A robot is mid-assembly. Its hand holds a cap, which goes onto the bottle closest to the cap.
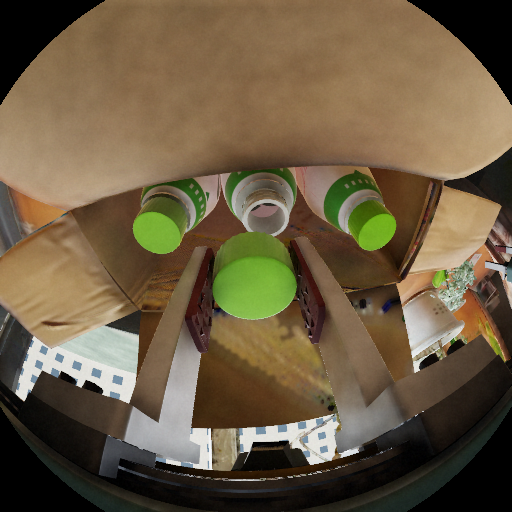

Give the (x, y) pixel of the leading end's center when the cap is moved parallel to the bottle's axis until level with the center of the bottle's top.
(249, 221)
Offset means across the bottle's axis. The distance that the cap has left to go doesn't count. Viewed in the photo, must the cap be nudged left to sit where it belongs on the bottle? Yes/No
No
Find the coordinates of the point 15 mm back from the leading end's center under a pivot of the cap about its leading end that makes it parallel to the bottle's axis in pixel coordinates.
(254, 295)
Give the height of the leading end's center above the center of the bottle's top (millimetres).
34 mm
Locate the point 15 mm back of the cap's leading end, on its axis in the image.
(254, 290)
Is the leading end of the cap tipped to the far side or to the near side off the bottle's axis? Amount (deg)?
far side, 10°
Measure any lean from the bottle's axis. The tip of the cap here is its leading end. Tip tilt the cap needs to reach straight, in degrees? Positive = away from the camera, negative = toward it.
-10°
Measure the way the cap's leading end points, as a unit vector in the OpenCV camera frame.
[-0.06, -0.53, 0.84]
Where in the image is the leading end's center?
(252, 265)
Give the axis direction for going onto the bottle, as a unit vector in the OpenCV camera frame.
[-0.06, -0.67, 0.74]
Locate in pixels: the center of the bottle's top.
(266, 219)
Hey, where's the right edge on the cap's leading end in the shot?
(290, 260)
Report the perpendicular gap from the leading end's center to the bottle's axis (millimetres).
9 mm
